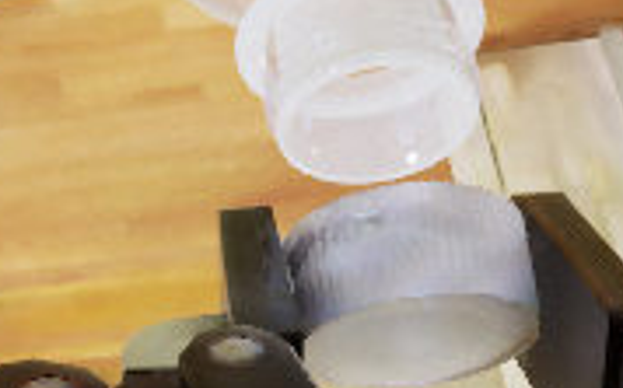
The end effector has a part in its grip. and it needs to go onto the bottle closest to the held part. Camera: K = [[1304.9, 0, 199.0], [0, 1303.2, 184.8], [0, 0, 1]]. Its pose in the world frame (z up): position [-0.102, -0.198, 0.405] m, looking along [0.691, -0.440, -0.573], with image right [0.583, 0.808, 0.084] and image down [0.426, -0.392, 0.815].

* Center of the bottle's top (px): [377, 125]
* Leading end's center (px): [400, 239]
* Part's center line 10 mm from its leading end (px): [412, 311]
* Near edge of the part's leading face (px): [388, 182]
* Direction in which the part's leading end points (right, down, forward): [-0.07, -0.86, 0.50]
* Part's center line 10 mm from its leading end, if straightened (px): [414, 308]
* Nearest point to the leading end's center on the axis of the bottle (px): [390, 187]
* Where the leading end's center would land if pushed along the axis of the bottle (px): [387, 179]
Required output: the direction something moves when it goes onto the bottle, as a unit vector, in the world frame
[0.00, 0.00, -1.00]
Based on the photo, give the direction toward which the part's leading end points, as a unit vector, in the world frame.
[-0.06, 0.06, -1.00]
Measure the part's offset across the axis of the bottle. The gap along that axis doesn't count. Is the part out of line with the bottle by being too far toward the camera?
No
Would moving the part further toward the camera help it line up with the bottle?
Yes
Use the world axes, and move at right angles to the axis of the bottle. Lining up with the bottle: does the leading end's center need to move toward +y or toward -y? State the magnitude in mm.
4.7 mm +y
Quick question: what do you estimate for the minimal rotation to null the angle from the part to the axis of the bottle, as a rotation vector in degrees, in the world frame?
[-4, -4, 0]
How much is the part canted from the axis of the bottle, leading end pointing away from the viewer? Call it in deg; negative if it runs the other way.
-5
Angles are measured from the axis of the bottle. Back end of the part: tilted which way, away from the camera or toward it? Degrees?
Away from the camera, 5°
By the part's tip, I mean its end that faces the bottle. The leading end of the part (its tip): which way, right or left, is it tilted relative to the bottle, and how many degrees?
Right, 2°
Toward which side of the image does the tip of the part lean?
Right
